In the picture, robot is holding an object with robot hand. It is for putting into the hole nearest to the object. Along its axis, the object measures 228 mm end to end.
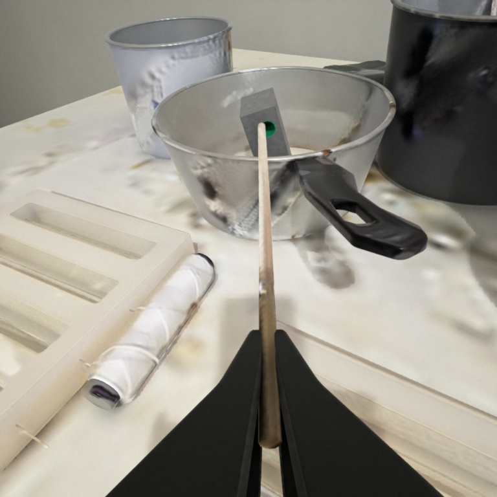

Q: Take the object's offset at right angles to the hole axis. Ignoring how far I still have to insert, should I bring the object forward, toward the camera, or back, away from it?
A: I should bring it back.

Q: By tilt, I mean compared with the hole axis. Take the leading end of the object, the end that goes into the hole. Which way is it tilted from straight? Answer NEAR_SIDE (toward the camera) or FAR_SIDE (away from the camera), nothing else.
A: FAR_SIDE
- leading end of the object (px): x=261, y=125
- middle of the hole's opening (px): x=267, y=128
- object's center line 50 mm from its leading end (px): x=262, y=151
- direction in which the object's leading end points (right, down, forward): [0.02, -0.57, 0.82]
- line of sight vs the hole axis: 22°
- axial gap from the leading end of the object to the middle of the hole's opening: 0.44 cm
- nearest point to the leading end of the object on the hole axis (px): x=267, y=131
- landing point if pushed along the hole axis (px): x=261, y=123
